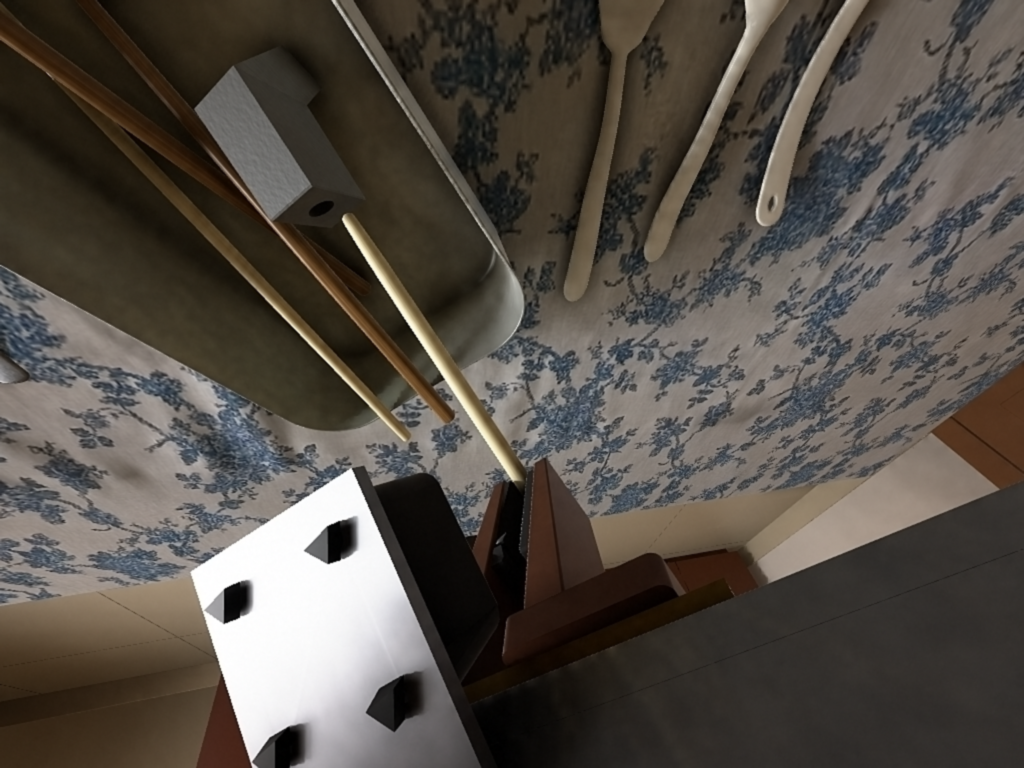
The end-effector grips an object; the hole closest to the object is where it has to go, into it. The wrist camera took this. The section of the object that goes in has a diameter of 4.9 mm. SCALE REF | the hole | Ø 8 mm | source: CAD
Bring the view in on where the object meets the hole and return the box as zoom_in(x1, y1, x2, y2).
zoom_in(270, 170, 390, 290)
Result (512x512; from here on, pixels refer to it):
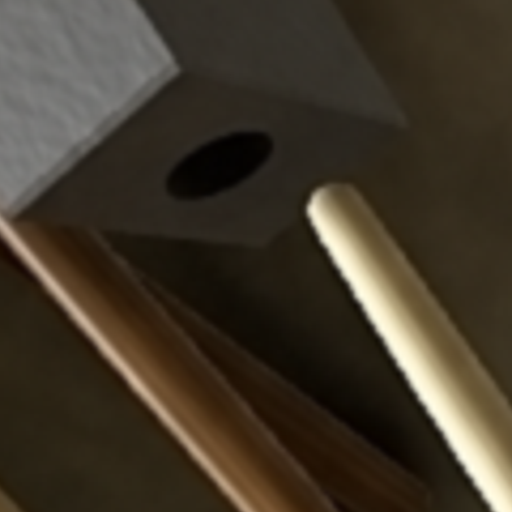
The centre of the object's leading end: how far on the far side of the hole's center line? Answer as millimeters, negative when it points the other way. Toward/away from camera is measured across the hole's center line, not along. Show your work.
Leading end at [327, 196], hole at [219, 165]
Gap along the axis ≈ 4.9 mm
Pushed straight in, it lands at [285, 131]
Its miss has a component of 0.7 px away from the camera
Scale that way ≈ 6.35 px/mm
Offset = 0.7 / 6.35 = 0.1 mm
Final answer: 0.1
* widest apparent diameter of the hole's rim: 117 px
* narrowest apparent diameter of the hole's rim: 50 px
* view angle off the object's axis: 64 deg
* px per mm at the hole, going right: 14.7
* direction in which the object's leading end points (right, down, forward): [-0.55, -0.83, -0.07]
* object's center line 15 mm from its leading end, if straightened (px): [451, 387]
